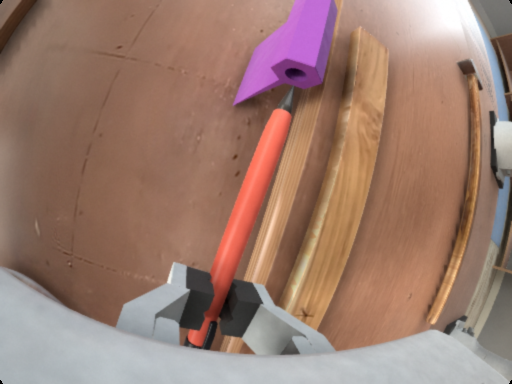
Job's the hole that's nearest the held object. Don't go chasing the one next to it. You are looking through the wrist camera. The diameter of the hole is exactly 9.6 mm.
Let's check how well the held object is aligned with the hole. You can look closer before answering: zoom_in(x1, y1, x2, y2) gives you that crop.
zoom_in(230, 50, 340, 160)
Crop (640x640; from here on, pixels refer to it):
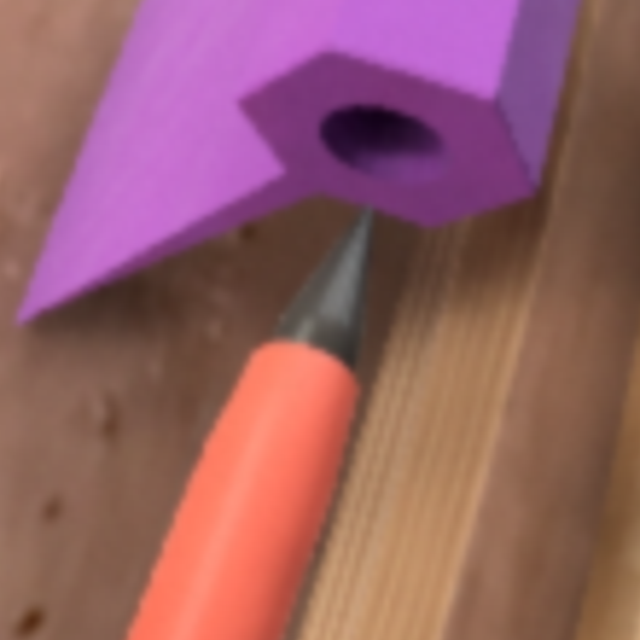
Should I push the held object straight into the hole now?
Not yet. Tilt the held object's tail end 4° to the right and 2° further from the camera, pivoting on its leading end. Then push it straight in.
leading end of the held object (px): (369, 207)
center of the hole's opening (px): (385, 145)
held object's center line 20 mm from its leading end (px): (277, 451)
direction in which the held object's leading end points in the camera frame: [0.35, -0.94, 0.04]
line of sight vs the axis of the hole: 57°
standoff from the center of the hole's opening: 5.3 mm
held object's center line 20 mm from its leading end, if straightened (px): (294, 460)
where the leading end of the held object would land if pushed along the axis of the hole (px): (386, 149)
